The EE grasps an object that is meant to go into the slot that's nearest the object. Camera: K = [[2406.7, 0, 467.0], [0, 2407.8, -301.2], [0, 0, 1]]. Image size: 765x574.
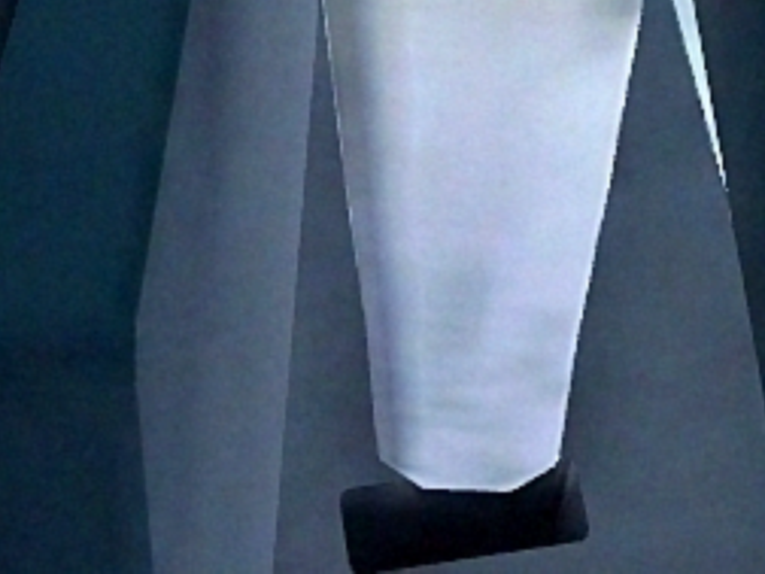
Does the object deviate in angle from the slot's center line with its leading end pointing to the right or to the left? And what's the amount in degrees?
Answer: right, 3°
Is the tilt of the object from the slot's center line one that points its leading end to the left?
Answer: no
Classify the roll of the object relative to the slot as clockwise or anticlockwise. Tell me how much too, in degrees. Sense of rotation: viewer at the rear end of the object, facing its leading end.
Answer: clockwise, 12°
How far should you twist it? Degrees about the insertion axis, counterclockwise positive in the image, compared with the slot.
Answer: +12
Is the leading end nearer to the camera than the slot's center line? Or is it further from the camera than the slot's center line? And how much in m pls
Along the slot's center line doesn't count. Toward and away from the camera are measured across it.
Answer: nearer, 0.002 m
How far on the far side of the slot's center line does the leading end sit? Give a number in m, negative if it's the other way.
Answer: -0.002
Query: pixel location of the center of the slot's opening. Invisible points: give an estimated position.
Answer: [464, 514]
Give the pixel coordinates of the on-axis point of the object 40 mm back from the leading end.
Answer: [480, 57]
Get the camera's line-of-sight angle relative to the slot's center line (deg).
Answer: 22°
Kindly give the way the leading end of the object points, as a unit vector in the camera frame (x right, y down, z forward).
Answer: [-0.01, 0.66, 0.75]
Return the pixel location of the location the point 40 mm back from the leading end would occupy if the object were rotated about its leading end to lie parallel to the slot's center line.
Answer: [533, 72]
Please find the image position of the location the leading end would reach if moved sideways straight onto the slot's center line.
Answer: [477, 439]
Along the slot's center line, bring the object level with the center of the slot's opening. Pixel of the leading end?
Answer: [455, 542]
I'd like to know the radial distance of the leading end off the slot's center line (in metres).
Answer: 0.002 m
